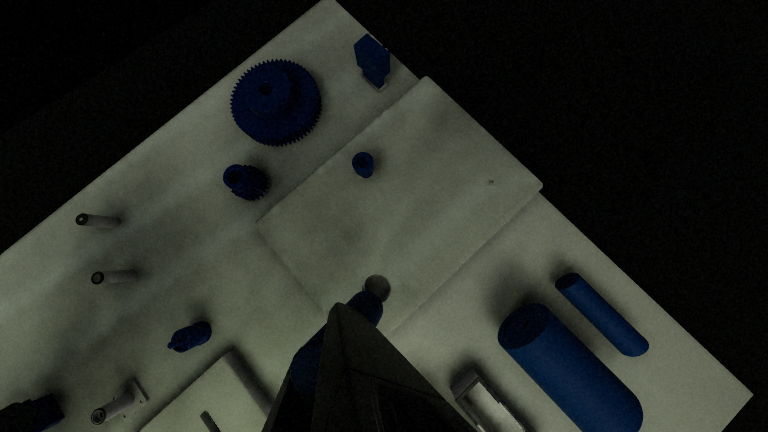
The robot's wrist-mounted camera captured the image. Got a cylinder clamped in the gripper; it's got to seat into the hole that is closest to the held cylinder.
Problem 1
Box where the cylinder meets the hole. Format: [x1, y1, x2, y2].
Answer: [310, 240, 410, 340]
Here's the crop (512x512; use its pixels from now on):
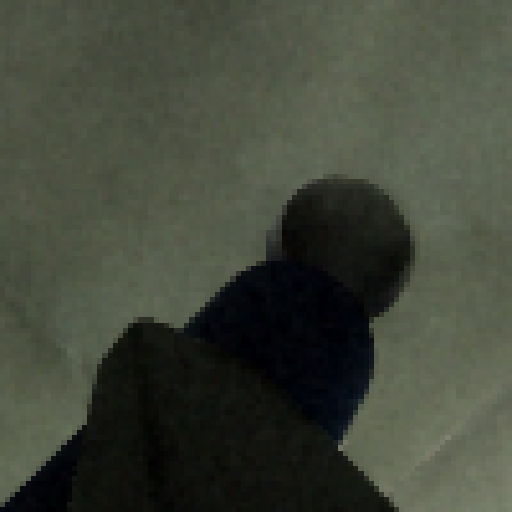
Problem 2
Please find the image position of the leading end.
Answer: x=289, y=346
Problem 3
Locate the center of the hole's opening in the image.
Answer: x=339, y=251
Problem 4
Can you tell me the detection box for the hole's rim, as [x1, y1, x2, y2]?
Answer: [267, 177, 411, 326]
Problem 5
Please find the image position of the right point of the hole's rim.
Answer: x=412, y=251
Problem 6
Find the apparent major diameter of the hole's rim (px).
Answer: 151
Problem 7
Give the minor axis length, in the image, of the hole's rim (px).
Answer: 144
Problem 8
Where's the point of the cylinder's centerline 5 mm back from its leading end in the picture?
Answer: x=274, y=367
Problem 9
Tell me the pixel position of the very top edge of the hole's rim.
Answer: x=339, y=176
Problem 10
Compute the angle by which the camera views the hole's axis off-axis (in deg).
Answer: 10
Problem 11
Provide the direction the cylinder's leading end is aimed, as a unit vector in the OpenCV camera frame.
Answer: [0.20, 0.01, 0.98]
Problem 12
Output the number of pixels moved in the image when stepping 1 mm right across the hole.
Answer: 8.7
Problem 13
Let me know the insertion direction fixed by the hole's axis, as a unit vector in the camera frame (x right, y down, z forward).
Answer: [0.04, 0.15, 0.99]
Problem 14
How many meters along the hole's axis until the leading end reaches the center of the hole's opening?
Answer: Unclear from nearly end-on: roughly 0.0190 to 0.0340 m. A side view would settle it.
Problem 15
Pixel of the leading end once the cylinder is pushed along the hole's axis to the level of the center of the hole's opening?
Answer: x=316, y=288
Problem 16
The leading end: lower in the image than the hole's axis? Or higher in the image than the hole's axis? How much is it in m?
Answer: 0.0041 m lower
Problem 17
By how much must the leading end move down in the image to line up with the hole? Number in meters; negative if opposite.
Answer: -0.0041
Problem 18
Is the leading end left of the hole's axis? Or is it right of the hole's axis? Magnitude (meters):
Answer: 0.0026 m left
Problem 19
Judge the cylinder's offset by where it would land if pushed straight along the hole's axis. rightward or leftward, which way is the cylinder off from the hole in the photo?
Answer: leftward
